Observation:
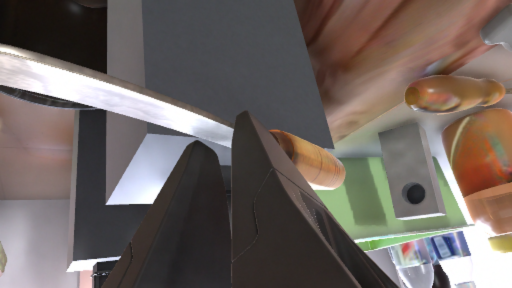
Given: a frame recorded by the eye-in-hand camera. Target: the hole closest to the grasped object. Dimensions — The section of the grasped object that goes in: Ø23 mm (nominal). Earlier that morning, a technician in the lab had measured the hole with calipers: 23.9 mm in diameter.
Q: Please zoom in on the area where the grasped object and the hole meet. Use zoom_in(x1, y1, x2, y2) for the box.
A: zoom_in(230, 40, 450, 260)
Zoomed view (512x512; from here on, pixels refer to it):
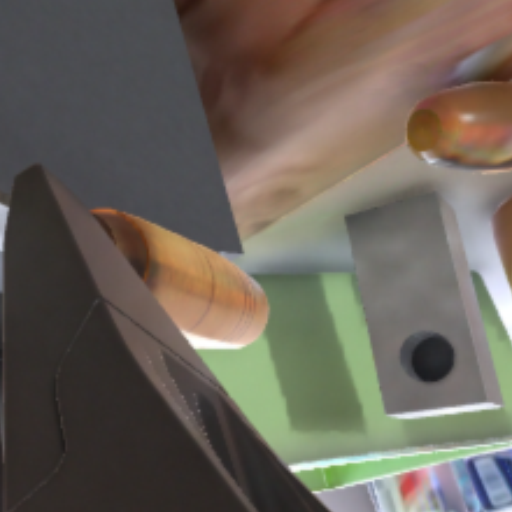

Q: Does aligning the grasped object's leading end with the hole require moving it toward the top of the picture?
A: Yes

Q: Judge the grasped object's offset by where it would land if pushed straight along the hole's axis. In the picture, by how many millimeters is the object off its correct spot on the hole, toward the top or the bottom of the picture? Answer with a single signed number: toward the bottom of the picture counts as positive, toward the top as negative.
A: +7.1 mm

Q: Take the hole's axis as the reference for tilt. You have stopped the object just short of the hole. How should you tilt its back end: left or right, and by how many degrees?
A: Left, 10°

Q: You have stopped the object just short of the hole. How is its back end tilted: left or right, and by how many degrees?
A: Right, 10°

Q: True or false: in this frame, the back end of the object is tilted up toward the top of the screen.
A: False

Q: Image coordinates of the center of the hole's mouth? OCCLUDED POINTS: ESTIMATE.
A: [426, 356]

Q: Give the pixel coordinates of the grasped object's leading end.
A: [230, 310]

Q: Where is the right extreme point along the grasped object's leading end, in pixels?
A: [269, 306]

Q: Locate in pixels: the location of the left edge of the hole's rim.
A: [399, 358]

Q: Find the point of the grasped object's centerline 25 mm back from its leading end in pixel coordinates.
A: [201, 300]

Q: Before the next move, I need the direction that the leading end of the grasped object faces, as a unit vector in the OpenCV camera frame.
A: [0.47, 0.18, 0.87]

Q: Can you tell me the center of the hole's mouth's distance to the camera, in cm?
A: 40.4 cm

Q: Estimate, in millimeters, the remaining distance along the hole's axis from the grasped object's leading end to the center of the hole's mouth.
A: Can't tell exactly when looking along the axis: about 178 to 219 mm. A side view would settle it.

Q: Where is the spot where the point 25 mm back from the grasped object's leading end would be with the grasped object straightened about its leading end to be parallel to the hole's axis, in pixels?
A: [184, 295]

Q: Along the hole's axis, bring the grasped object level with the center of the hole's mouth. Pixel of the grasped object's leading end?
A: [422, 372]
